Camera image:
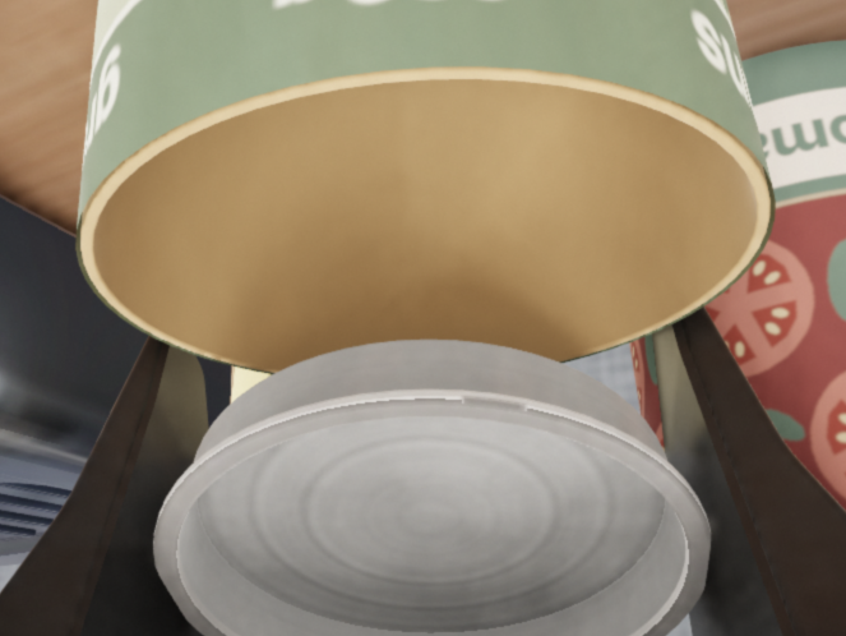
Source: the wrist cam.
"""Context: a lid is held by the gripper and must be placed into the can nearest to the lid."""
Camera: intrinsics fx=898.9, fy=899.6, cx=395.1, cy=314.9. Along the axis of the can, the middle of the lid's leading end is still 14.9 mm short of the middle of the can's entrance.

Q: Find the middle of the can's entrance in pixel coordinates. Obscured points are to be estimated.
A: [423, 278]
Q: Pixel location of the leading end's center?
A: [428, 504]
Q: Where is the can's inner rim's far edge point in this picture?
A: [427, 379]
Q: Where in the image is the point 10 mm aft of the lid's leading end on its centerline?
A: [429, 576]
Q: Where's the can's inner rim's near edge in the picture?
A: [413, 79]
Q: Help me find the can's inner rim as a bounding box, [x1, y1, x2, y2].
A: [95, 82, 753, 379]
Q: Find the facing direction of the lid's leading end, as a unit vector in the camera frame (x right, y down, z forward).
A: [0.02, -0.68, 0.73]
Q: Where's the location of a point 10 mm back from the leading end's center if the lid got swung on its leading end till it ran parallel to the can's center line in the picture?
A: [433, 587]
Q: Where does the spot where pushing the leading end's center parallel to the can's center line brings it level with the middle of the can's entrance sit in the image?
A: [422, 390]
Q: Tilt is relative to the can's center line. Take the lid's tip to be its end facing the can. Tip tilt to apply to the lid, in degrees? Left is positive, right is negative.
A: +2°
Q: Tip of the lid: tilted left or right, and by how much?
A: Right by 2°
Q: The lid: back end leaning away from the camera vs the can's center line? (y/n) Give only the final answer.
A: No
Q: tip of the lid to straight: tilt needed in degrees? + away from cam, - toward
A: -24°
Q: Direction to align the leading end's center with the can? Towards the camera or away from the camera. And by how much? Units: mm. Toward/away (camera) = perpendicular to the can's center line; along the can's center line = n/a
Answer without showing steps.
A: Towards, 34.8 mm
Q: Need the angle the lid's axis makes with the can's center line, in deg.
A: 25°
